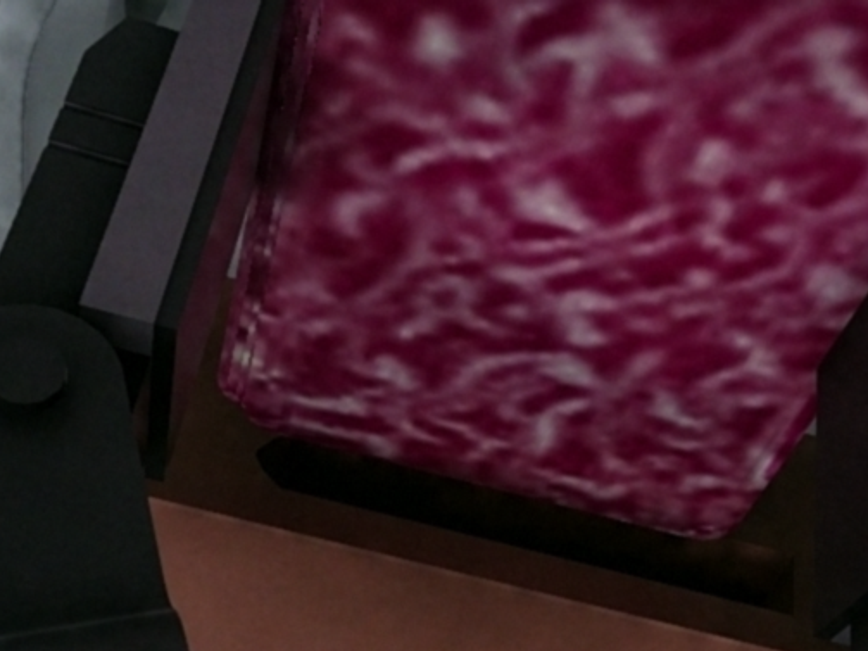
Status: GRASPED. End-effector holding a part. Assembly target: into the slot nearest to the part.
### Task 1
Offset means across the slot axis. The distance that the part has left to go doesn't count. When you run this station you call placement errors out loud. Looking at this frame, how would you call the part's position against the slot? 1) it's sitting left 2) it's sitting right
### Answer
1

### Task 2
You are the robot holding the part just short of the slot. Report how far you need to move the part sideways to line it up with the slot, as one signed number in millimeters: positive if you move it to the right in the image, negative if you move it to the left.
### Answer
+7.9 mm

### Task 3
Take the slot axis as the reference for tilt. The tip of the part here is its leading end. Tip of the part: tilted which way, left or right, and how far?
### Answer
2° to the left

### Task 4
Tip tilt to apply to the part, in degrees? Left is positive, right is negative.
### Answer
-2°

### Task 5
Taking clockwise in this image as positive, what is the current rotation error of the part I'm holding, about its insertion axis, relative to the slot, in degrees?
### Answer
-2°

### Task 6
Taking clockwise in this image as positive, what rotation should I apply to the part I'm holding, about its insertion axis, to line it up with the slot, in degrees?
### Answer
+2°

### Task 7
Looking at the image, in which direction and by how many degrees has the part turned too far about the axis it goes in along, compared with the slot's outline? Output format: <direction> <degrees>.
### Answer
counterclockwise 2

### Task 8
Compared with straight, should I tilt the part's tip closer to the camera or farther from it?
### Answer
Closer to the camera.

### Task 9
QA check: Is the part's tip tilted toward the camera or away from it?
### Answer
The tip is tilted 6° away from the camera.

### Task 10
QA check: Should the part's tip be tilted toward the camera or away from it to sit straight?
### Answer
The tip should be tilted 6° toward the camera.
